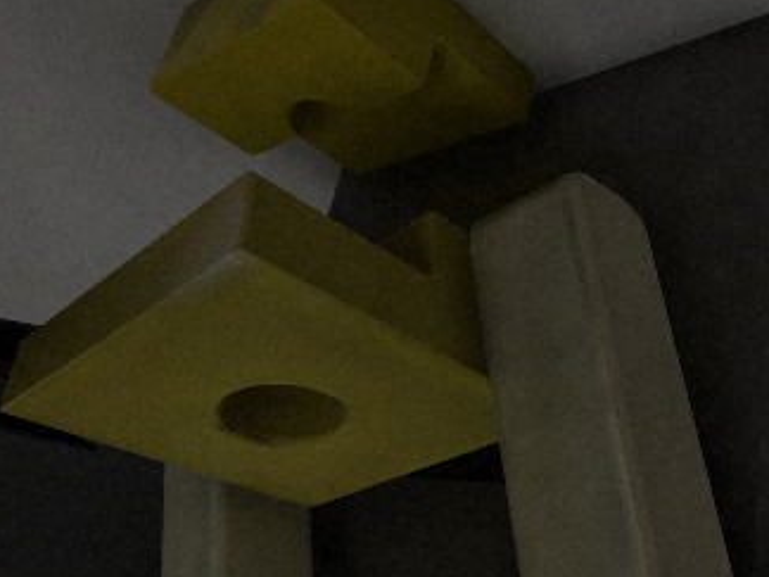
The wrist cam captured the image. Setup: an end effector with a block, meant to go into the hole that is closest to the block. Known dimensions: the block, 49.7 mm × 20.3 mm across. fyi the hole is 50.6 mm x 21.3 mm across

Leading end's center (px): (422, 404)
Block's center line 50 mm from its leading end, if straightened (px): (128, 266)
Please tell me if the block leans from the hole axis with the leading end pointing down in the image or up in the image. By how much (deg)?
0 degrees
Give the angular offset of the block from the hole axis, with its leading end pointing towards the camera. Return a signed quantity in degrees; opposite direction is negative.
0
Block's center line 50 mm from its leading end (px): (126, 268)
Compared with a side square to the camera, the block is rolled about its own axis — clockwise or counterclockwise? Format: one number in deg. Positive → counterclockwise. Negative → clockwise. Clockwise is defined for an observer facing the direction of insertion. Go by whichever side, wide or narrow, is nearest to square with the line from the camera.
35
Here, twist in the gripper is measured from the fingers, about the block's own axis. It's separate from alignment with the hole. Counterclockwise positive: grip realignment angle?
-2°
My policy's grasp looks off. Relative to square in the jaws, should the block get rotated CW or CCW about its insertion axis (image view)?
CW
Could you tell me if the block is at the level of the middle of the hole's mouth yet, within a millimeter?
No
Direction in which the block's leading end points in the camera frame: [0.68, 0.43, 0.59]
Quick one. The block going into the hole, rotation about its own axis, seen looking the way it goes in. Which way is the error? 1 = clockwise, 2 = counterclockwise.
2
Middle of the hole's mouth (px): (481, 415)
